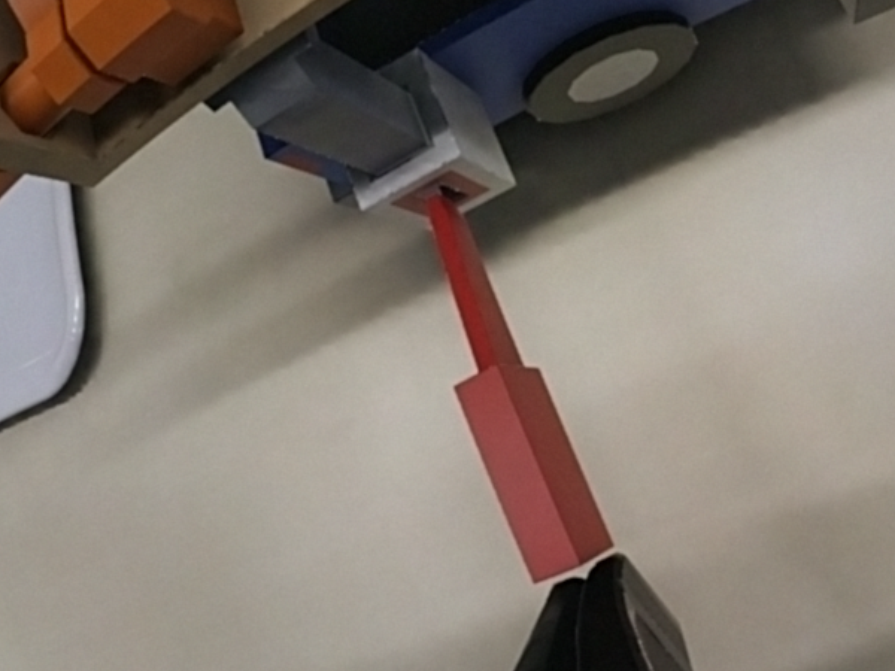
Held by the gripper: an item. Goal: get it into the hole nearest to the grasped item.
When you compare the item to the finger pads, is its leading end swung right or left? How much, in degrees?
3 deg right
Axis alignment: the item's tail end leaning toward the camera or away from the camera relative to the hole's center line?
toward
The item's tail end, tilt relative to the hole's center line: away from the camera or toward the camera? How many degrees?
5 deg toward
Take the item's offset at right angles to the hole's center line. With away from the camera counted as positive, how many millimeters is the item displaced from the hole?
-6.4 mm
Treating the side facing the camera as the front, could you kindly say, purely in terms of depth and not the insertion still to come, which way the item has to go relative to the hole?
Toward the back
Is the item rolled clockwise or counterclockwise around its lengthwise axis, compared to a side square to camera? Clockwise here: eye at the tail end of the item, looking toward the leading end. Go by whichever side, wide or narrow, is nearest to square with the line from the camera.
counterclockwise
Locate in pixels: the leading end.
(438, 198)
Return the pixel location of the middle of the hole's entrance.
(442, 195)
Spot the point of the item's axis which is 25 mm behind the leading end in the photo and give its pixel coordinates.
(485, 315)
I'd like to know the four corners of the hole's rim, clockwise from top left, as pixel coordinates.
(416, 195), (438, 184), (466, 196), (445, 206)
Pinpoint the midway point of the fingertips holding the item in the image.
(607, 603)
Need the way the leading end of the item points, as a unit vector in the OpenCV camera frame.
[-0.39, -0.91, 0.16]
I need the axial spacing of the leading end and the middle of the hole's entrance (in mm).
2.4
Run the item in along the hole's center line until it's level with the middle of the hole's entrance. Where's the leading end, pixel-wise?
(434, 187)
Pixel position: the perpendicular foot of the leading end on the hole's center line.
(446, 206)
